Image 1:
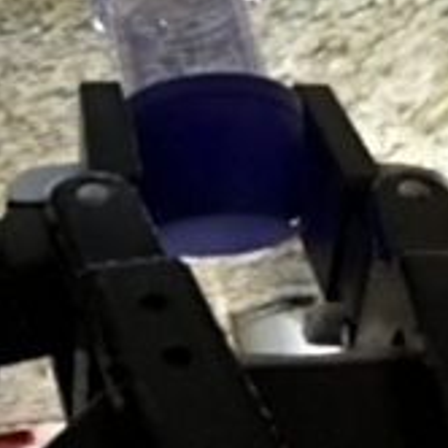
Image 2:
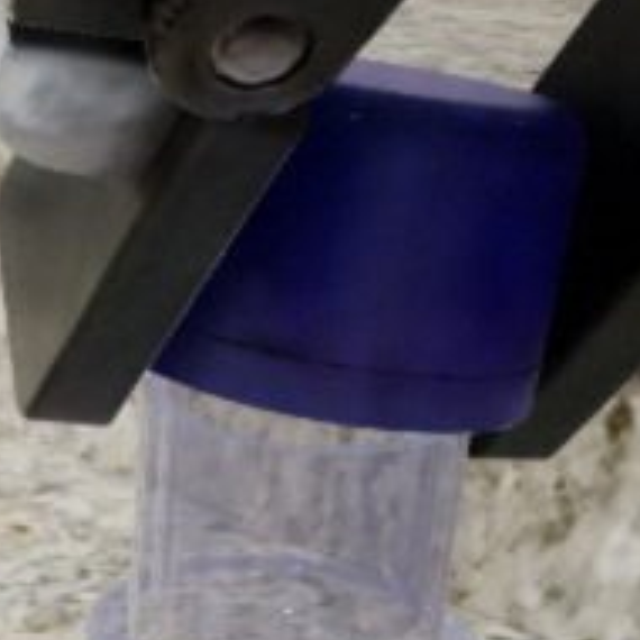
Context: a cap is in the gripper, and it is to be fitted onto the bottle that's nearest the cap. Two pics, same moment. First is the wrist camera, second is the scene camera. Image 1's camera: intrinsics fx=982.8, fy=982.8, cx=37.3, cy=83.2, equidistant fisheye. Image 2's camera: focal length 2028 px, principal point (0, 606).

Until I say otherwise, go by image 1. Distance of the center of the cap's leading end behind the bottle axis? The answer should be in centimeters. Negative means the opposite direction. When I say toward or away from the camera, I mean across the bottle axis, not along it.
-0.25

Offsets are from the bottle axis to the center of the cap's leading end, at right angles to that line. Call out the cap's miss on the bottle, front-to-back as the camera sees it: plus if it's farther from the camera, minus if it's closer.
-2.5 mm

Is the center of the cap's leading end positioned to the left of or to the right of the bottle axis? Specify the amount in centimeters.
0.09 cm right

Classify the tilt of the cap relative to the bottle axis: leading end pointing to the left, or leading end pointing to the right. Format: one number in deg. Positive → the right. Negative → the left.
+8

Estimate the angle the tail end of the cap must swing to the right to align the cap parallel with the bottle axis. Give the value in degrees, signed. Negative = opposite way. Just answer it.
+8
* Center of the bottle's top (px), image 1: (200, 104)
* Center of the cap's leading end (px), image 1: (207, 111)
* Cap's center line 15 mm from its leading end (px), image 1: (214, 196)
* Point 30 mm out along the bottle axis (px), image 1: (236, 270)
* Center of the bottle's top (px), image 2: (305, 395)
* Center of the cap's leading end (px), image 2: (319, 372)
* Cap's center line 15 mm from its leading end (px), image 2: (360, 172)
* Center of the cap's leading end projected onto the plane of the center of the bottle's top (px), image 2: (316, 407)
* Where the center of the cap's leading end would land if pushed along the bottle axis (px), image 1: (204, 96)

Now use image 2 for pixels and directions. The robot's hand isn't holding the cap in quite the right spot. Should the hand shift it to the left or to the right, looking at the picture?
It should shift it to the left.

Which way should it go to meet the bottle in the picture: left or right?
Left
